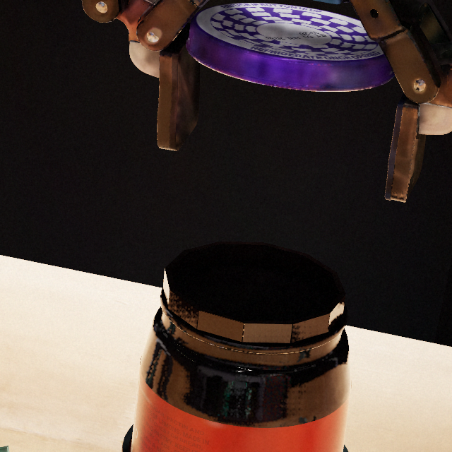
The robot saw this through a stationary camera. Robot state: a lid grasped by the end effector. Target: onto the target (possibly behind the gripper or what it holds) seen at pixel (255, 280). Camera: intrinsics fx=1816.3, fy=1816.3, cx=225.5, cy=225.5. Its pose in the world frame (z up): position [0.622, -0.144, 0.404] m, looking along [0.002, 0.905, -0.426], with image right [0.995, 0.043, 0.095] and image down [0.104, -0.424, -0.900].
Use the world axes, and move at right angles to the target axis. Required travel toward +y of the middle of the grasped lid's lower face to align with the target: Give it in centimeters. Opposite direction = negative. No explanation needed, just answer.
-1.13

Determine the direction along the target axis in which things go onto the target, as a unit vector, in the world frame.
[0.00, 0.00, -1.00]

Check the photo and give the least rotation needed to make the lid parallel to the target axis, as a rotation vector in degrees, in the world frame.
[4, -1, 0]

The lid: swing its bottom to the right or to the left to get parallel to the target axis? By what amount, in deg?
Right, 1°

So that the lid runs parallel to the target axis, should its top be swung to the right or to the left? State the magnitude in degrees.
Left, 1°

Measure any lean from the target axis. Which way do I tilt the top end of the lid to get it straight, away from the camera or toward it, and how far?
Toward the camera, 4 degrees

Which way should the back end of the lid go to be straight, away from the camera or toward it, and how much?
Toward the camera, 4 degrees.

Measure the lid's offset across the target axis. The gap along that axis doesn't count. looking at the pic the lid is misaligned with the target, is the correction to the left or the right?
to the left

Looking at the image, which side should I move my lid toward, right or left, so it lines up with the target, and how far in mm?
Left, 3.2 mm

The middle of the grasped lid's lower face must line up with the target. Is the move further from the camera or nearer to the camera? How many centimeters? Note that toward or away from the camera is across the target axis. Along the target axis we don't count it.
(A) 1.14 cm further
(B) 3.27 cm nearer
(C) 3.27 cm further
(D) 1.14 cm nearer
D

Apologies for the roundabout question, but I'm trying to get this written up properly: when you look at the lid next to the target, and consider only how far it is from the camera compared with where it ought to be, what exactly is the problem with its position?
It's too far from the camera
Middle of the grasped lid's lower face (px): (290, 58)
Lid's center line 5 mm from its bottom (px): (292, 43)
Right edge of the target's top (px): (344, 291)
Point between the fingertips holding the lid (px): (287, 181)
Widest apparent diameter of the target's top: 180 px
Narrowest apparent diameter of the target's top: 81 px
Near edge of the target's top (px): (249, 323)

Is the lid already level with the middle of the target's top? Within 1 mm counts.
No
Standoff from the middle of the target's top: 7.39 cm
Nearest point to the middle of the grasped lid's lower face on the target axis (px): (279, 69)
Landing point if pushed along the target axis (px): (266, 266)
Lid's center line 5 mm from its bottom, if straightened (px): (292, 43)
